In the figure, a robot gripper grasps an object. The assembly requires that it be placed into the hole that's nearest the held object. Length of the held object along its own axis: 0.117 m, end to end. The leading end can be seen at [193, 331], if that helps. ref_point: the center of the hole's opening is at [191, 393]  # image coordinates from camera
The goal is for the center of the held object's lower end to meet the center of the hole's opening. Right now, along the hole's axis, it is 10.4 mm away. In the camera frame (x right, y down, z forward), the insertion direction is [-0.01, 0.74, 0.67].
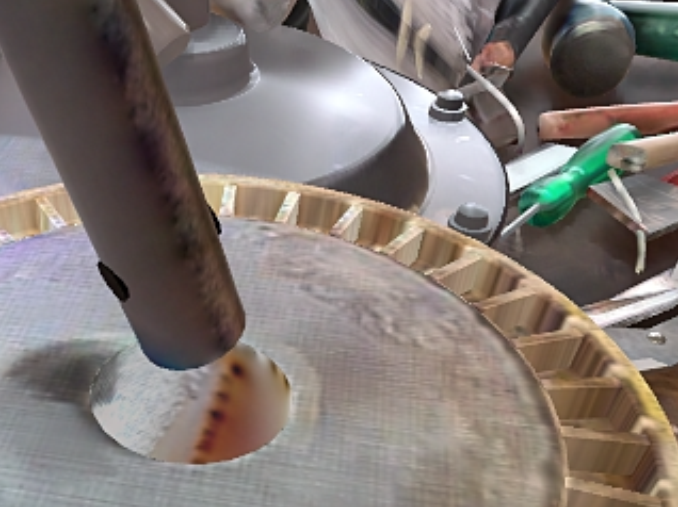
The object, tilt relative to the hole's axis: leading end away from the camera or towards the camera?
away
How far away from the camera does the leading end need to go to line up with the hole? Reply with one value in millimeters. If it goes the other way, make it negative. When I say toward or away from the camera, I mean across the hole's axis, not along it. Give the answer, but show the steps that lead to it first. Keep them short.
Leading end at [193, 331], hole at [191, 393]
Gap along the axis ≈ 10.4 mm
Pushed straight in, it lands at [191, 393]
Its miss has a component of 0.4 px towards the camera
Scale that way ≈ 4.78 px/mm
Offset = 0.4 / 4.78 = 0.1 mm
So: 0.1
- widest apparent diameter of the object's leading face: 110 px
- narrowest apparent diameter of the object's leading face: 72 px
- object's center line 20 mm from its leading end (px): [143, 208]
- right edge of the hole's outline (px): [293, 397]
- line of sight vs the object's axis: 49°
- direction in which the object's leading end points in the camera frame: [0.31, 0.63, 0.71]
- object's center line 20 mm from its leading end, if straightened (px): [198, 190]
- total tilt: 19°
